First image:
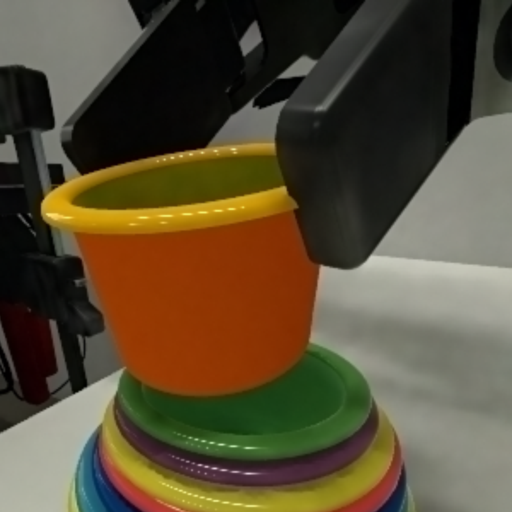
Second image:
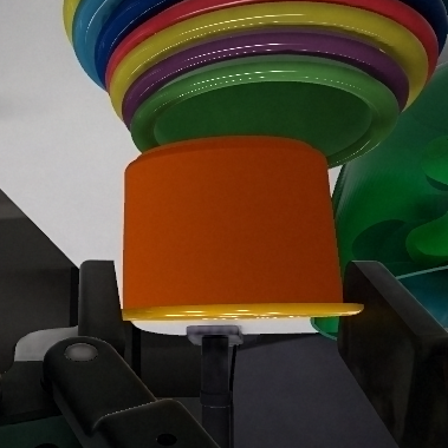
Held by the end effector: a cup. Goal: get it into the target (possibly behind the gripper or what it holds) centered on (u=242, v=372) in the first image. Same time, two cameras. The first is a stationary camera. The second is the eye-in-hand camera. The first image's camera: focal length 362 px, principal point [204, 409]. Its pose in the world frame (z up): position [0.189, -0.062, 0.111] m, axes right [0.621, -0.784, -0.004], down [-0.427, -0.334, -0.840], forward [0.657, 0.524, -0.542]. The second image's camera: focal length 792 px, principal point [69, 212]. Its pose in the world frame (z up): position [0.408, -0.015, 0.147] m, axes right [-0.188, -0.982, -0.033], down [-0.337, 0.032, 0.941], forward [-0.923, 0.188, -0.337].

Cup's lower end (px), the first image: [214, 344]
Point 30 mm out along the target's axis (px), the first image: [250, 222]
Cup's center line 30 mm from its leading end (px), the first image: [197, 196]
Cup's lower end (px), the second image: [222, 156]
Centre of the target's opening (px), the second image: [260, 136]
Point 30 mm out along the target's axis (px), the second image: [267, 272]
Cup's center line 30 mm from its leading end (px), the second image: [229, 298]
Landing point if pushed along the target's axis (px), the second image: [222, 137]
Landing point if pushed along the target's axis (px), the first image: [214, 362]
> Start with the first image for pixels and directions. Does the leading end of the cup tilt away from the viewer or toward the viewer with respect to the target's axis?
Away
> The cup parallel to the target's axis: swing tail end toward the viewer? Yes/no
No
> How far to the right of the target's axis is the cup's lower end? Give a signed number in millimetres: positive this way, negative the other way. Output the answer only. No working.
-6.5
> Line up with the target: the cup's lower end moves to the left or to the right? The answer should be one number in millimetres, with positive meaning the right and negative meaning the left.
+6.5
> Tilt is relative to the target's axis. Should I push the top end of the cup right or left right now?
Right
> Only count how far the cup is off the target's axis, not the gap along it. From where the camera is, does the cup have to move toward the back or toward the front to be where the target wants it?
front
